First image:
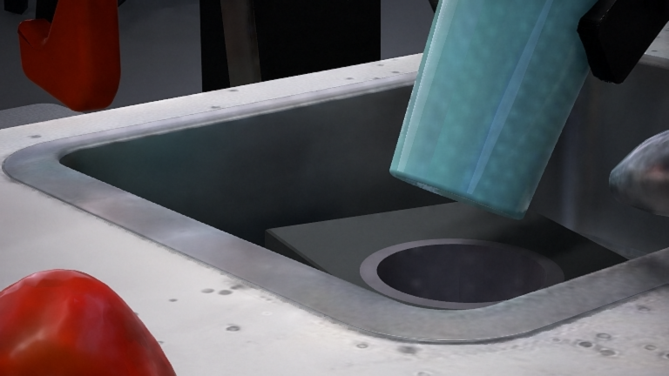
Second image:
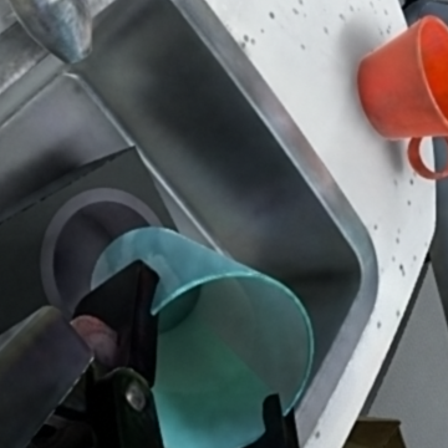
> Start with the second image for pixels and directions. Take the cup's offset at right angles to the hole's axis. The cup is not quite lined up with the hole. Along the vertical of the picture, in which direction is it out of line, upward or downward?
Downward
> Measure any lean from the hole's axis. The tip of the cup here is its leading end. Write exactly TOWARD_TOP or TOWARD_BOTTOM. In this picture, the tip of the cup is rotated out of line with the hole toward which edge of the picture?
TOWARD_TOP
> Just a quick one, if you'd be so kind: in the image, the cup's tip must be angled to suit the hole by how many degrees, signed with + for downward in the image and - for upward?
+18°
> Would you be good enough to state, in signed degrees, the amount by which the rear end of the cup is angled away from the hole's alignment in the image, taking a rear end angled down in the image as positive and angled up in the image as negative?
+18°
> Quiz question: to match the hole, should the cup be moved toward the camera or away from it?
Toward it
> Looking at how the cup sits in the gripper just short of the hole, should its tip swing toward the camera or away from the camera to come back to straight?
Its tip should swing 19° toward the camera.
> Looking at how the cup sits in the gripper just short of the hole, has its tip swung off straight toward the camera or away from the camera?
Its tip has swung 19° away from the camera.
